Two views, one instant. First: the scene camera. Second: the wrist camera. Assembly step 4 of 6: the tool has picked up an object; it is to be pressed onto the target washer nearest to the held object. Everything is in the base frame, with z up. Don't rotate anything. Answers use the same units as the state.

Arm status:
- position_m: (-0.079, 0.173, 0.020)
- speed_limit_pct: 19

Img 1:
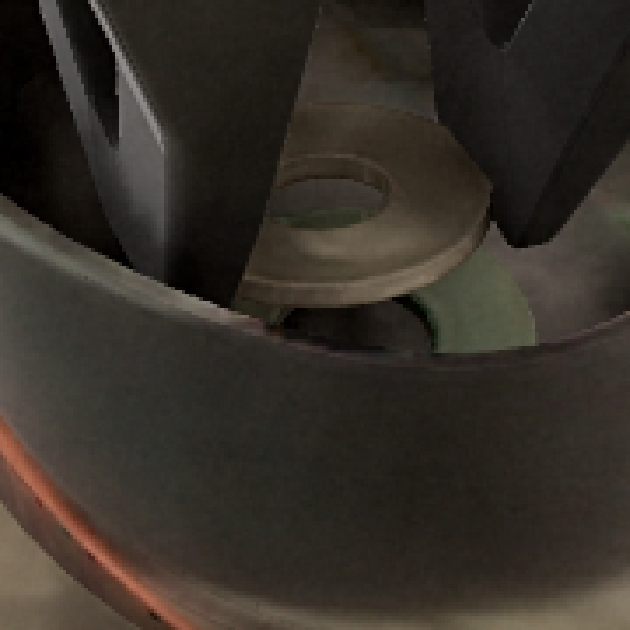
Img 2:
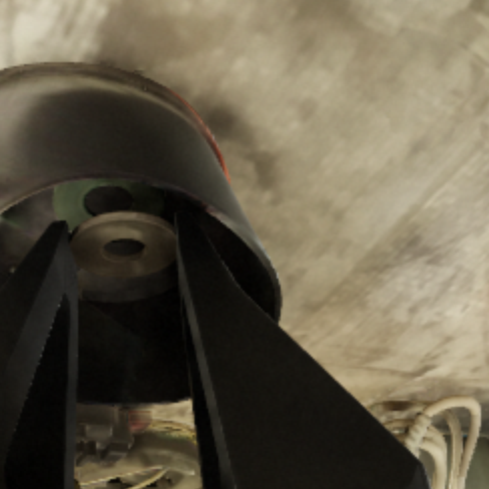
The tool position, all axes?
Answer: (-0.079, 0.173, 0.020)
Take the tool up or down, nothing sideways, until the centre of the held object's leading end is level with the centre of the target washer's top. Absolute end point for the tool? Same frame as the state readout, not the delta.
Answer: (-0.079, 0.173, 0.005)
